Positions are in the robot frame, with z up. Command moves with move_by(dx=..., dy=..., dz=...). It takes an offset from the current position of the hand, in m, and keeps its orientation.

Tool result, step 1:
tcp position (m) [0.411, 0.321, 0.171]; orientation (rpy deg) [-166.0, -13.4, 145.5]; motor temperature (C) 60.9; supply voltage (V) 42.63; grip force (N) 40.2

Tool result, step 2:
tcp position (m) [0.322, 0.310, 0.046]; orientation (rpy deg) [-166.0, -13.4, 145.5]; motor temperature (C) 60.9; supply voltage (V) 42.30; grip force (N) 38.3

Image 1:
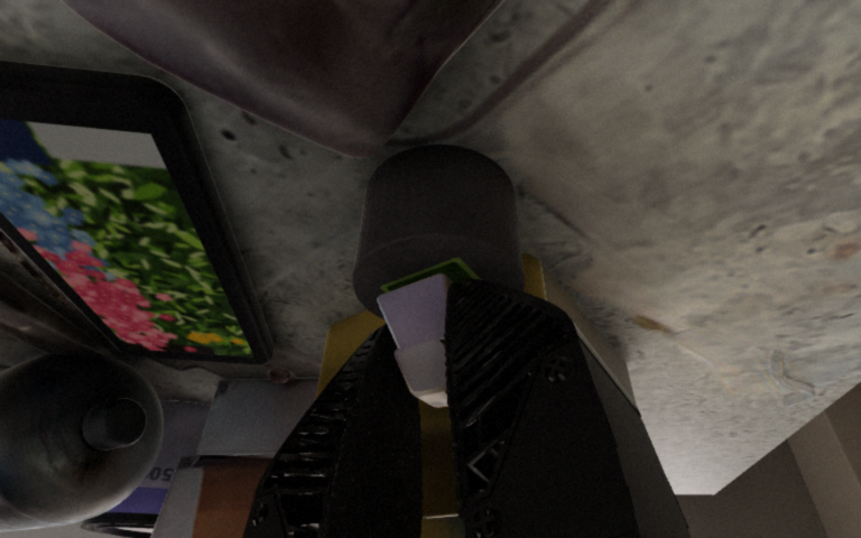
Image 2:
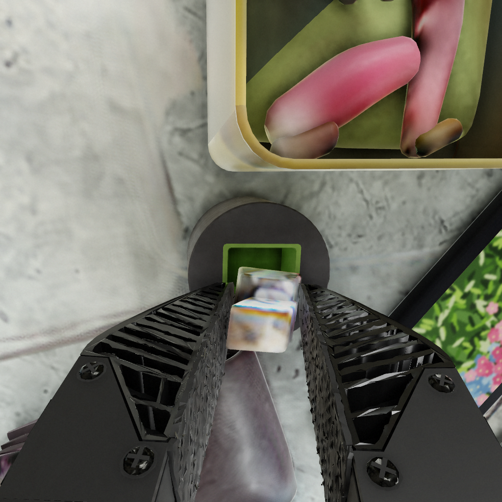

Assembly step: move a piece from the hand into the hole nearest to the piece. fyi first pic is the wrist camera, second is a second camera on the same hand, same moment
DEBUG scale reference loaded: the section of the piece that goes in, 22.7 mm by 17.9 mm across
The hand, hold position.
move_by(dx=0.000, dy=0.000, dz=0.000)
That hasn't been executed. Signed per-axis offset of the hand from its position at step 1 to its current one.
[-0.089, -0.011, -0.125]
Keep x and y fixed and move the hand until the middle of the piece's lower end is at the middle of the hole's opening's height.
move_by(dx=0.000, dy=0.000, dz=-0.005)
